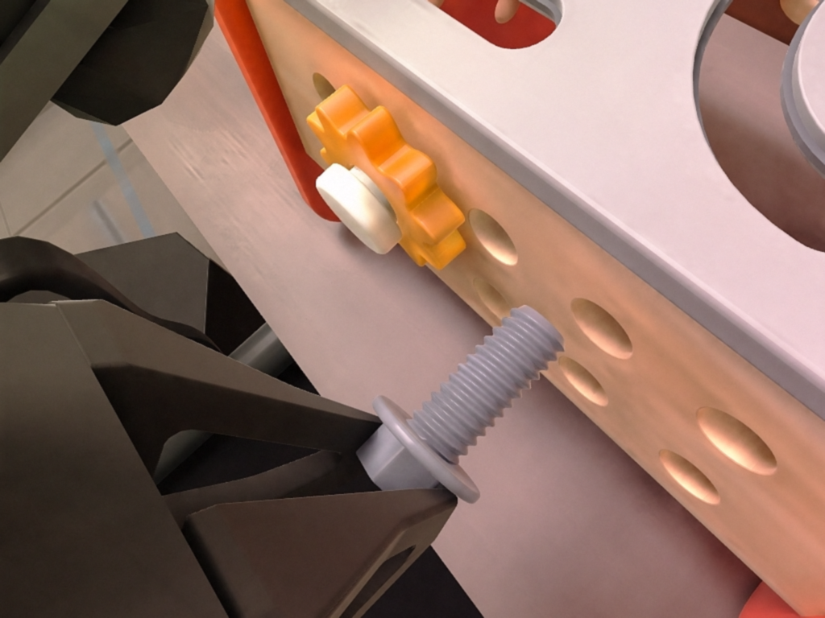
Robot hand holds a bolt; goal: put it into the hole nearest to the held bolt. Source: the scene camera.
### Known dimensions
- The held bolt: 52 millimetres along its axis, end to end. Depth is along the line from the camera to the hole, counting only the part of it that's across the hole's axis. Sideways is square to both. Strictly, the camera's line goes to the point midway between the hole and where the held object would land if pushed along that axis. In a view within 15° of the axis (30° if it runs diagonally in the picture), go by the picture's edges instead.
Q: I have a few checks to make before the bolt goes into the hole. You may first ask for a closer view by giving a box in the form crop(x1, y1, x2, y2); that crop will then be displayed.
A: crop(320, 210, 690, 580)
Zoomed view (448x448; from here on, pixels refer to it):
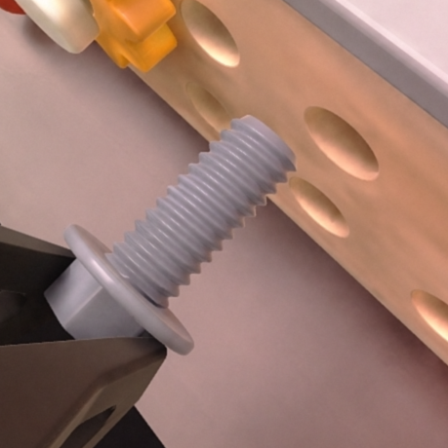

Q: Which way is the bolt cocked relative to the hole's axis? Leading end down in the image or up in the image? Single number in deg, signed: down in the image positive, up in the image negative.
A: -5

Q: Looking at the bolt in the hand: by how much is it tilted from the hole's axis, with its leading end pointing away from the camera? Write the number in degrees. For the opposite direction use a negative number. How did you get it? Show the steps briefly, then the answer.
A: If it were straight, the bolt would be seen about 69° from end-on
It's seen about 80° from end-on
Its back end leans 80 - 69 = 11° farther from the camera, so its leading end points closer to the camera
=> -11

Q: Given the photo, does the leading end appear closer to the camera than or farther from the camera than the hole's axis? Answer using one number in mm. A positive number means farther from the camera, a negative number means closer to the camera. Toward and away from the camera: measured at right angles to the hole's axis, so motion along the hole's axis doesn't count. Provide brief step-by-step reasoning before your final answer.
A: Leading end at [273, 138], hole at [340, 143]
Gap along the axis ≈ 6.9 mm
Pushed straight in, it lands at [298, 116]
Its miss has a component of 11.9 px farther from the camera
Scale that way ≈ 2.14 px/mm
Offset = 11.9 / 2.14 = 5.6 mm
=> 5.6
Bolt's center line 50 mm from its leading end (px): [92, 326]
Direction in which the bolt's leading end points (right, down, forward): [0.70, -0.72, 0.04]
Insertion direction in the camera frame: [0.76, -0.62, 0.21]
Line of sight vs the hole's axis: 66°
